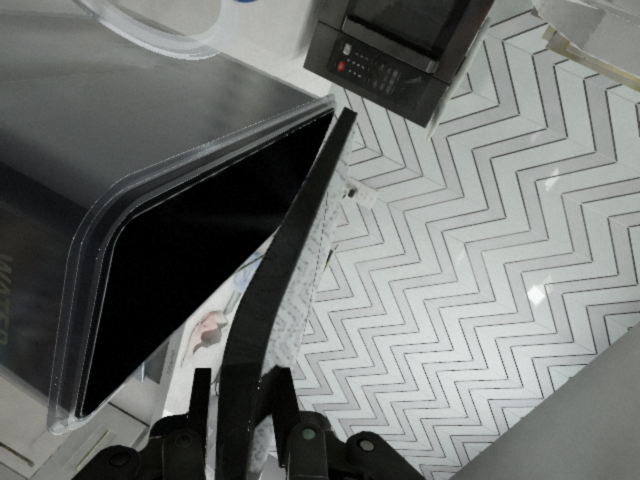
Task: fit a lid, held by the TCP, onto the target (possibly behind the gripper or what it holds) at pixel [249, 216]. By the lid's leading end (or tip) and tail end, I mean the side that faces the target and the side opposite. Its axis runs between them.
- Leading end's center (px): (300,254)
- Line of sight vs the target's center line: 76 degrees
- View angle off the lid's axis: 84 degrees
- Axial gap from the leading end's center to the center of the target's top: 42.3 mm
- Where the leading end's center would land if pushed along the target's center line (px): (244,224)

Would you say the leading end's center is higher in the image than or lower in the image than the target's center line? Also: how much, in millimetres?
6.1 mm lower

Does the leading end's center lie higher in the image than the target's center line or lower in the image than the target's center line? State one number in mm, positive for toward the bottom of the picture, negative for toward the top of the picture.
6.1

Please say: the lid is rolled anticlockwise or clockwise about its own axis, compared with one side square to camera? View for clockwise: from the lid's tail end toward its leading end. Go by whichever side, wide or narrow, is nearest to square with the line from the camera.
Anticlockwise

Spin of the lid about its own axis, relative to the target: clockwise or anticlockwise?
Anticlockwise

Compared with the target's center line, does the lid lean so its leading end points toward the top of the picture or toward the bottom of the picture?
Down

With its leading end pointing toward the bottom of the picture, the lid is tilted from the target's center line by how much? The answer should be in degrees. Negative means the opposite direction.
15
